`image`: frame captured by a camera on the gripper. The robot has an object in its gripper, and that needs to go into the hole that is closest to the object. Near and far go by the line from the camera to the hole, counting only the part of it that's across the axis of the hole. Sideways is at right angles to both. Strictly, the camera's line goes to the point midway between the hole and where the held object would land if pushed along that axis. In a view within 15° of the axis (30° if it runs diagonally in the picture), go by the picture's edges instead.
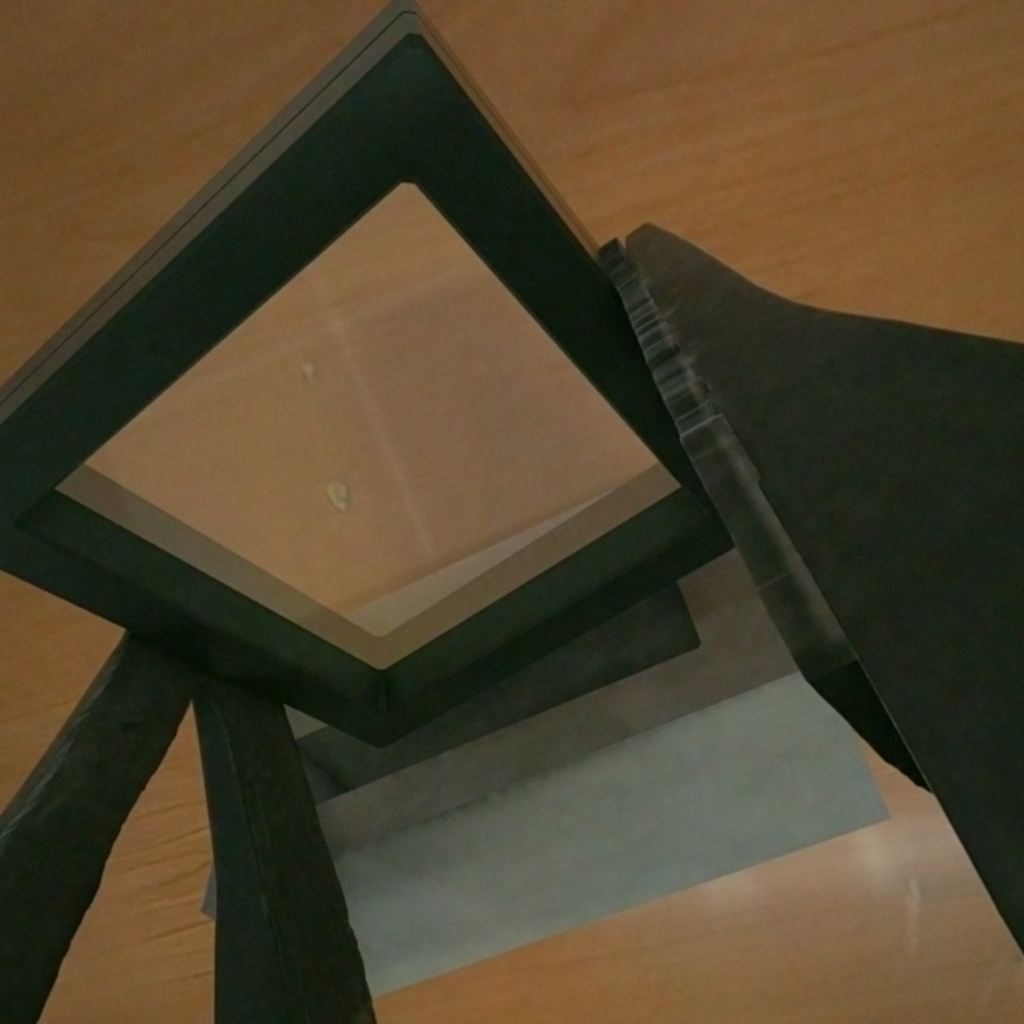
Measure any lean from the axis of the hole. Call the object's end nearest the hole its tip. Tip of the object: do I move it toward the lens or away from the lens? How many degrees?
Toward the lens, 3°
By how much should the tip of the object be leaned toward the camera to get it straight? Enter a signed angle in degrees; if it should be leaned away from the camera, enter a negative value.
3°
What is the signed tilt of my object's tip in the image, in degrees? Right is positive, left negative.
13°
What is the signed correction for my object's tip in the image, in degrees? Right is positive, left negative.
-13°
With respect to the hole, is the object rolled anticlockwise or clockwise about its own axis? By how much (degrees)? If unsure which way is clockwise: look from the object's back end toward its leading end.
Clockwise, 1°
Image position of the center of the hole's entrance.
(474, 699)
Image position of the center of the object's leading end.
(555, 610)
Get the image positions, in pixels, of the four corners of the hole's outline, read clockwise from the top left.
(290, 741), (674, 574), (702, 646), (278, 820)
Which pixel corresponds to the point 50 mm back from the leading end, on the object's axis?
(291, 406)
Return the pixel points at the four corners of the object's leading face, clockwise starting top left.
(378, 679), (752, 450), (791, 519), (380, 752)
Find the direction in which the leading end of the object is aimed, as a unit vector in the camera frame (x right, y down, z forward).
[0.60, 0.51, 0.62]
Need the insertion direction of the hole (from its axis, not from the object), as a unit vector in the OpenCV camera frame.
[0.46, 0.69, 0.56]
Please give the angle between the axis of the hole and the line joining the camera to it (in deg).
47°
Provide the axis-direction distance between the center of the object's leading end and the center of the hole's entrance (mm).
9.4 mm
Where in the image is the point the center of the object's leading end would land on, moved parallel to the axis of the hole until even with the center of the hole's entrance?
(582, 648)
